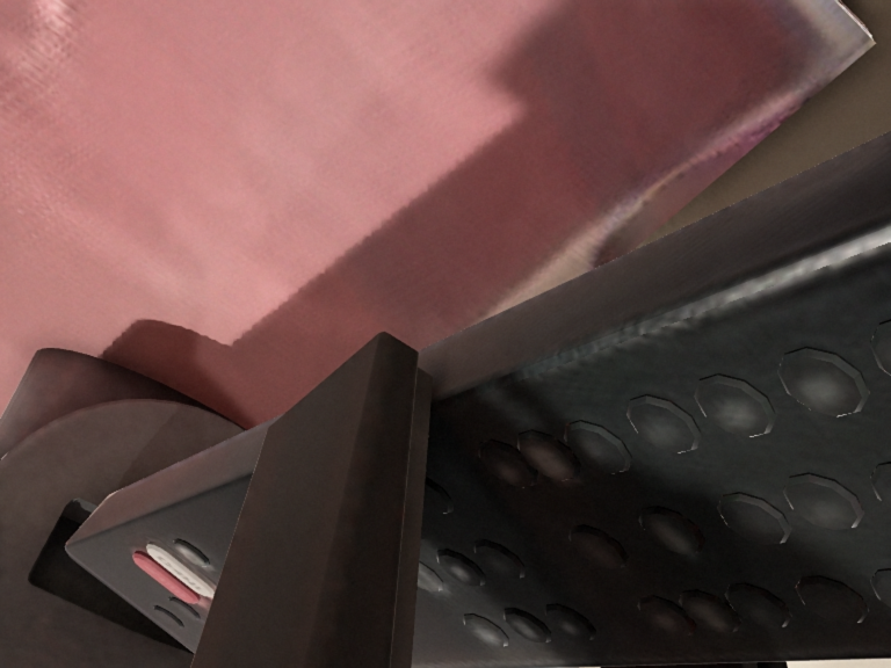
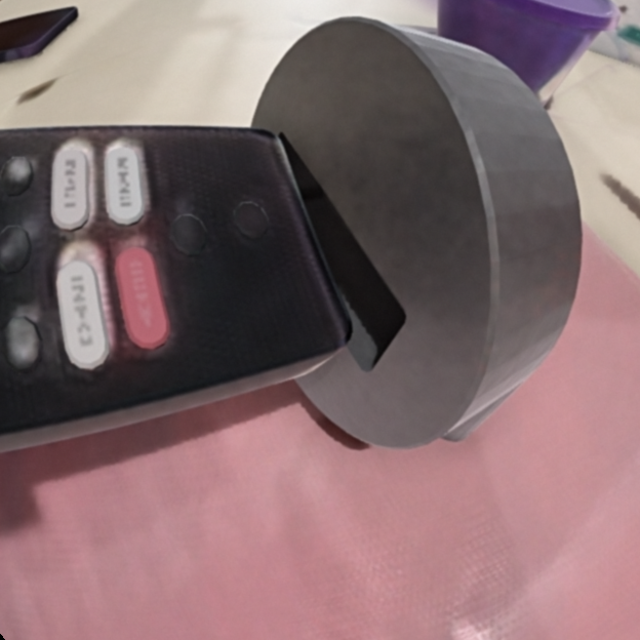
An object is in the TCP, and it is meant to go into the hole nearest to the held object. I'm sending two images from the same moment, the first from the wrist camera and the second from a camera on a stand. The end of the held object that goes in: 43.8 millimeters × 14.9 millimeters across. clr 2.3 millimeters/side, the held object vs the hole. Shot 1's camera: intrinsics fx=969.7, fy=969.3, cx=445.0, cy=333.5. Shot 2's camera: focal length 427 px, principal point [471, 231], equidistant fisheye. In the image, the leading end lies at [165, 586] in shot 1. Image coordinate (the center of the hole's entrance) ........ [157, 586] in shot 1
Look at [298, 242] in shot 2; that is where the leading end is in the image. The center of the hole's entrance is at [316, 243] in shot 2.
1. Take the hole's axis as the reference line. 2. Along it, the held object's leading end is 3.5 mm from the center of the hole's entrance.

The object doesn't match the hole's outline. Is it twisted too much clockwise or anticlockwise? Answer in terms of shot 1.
clockwise
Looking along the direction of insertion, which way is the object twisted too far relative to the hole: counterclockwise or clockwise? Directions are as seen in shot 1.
clockwise
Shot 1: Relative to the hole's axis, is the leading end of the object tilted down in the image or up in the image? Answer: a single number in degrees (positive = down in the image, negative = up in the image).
-2
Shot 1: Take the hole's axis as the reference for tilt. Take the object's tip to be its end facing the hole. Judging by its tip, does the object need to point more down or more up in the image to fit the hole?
down
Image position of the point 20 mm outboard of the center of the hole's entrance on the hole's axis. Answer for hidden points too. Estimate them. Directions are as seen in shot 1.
[196, 573]
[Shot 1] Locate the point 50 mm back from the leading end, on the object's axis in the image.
[283, 561]
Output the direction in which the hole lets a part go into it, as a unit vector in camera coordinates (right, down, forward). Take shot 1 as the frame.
[-0.59, 0.32, 0.74]
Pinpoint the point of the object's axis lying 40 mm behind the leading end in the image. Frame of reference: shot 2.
[68, 270]
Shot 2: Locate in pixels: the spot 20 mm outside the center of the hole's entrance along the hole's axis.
[212, 260]
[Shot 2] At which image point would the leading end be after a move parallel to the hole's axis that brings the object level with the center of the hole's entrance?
[315, 240]
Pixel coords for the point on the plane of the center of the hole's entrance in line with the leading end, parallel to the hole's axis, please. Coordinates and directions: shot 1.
[159, 589]
